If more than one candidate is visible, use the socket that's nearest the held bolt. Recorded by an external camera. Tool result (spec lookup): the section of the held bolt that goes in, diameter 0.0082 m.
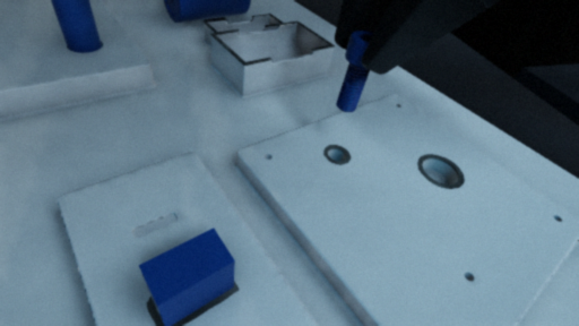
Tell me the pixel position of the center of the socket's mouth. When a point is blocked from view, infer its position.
(337, 154)
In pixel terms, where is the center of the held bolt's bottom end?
(345, 107)
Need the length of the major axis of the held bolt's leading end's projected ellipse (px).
20 px
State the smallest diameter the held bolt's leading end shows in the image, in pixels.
11 px
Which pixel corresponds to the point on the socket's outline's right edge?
(346, 157)
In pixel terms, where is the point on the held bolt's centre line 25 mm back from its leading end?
(365, 47)
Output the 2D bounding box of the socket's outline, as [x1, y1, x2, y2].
[327, 147, 346, 161]
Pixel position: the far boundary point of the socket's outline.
(339, 148)
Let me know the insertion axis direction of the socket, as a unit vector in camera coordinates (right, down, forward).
[-0.15, 0.70, 0.70]
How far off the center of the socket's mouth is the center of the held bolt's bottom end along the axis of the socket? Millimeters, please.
25 mm
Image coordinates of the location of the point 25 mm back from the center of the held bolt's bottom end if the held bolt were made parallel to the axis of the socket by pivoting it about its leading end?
(365, 47)
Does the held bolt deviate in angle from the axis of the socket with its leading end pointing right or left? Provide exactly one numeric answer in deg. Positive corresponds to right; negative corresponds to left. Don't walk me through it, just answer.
-1
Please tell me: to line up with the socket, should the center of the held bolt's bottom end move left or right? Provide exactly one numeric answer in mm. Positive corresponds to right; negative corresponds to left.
3
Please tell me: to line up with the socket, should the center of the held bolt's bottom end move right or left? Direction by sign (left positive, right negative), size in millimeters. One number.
-3
